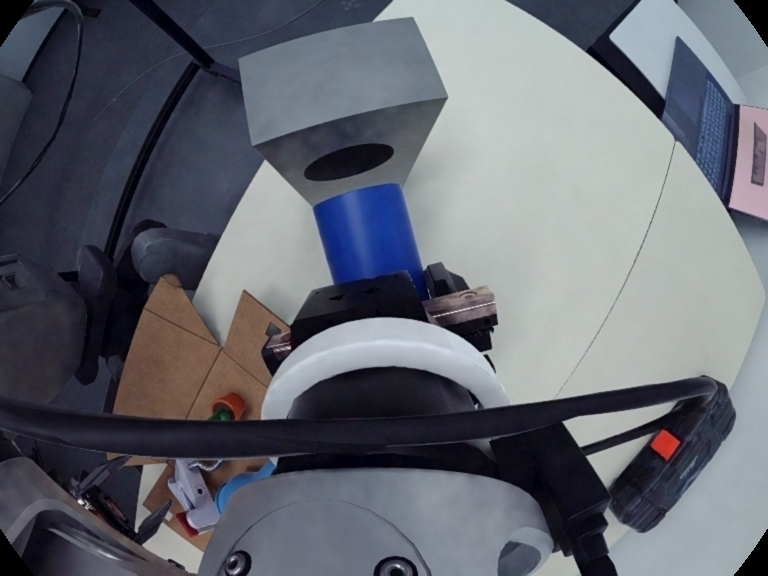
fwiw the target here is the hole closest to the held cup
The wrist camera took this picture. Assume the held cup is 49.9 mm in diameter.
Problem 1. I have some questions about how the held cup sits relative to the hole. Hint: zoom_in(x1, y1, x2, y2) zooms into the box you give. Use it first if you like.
zoom_in(180, 80, 420, 320)
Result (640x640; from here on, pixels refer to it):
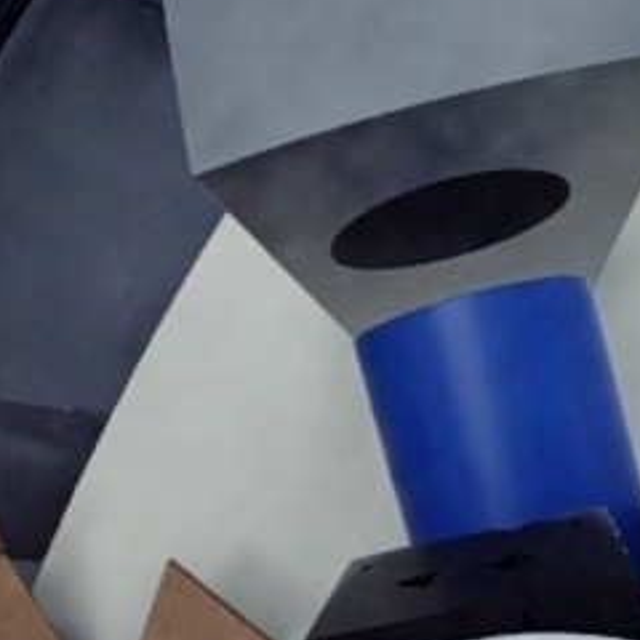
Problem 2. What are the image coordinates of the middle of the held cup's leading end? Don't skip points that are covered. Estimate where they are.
(471, 310)
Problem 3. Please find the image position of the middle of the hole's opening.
(451, 223)
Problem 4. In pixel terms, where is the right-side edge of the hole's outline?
(571, 192)
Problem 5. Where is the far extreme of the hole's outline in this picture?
(460, 255)
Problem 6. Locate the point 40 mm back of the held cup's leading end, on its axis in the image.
(521, 497)
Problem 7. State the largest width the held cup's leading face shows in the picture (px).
246 px
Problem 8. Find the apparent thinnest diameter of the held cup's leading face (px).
30 px
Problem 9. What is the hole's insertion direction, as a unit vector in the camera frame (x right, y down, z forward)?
[-0.27, -0.96, -0.09]
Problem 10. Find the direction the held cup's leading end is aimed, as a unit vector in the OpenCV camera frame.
[-0.25, -0.95, -0.18]
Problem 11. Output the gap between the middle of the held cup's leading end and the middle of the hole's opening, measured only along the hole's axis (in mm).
20.9 mm
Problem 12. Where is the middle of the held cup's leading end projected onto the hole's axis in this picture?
(476, 313)
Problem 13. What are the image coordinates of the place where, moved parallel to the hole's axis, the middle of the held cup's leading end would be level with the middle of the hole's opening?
(445, 218)
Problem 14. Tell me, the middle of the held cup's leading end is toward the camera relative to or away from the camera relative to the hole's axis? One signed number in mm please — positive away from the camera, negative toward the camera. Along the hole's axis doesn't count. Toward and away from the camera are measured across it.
-4.6
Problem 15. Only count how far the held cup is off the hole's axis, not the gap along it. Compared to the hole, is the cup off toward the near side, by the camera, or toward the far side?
Toward the near side, 4.6 mm.
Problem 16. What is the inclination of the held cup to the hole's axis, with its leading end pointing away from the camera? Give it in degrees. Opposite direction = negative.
-5
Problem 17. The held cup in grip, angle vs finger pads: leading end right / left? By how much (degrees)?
0°
